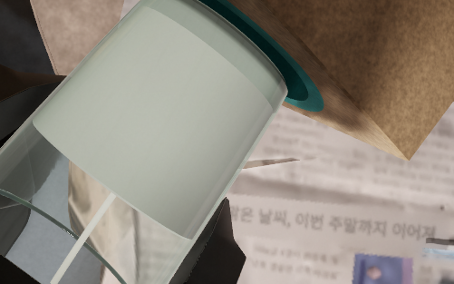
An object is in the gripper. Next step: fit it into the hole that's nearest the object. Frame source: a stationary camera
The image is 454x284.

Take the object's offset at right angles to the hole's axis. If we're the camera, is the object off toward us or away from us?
toward us
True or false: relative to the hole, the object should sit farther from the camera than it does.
True
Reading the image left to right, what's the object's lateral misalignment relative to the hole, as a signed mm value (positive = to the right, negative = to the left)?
-1.0 mm
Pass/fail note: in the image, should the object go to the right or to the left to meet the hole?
To the right
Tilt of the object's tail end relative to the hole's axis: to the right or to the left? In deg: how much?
0°
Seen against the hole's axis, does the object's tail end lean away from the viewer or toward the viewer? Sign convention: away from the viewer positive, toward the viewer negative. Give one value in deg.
0
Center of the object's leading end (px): [222, 40]
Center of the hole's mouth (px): [227, 39]
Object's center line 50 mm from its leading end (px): [124, 166]
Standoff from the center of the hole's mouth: 1.8 mm
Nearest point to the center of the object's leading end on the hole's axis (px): [224, 43]
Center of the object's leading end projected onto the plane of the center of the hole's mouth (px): [226, 35]
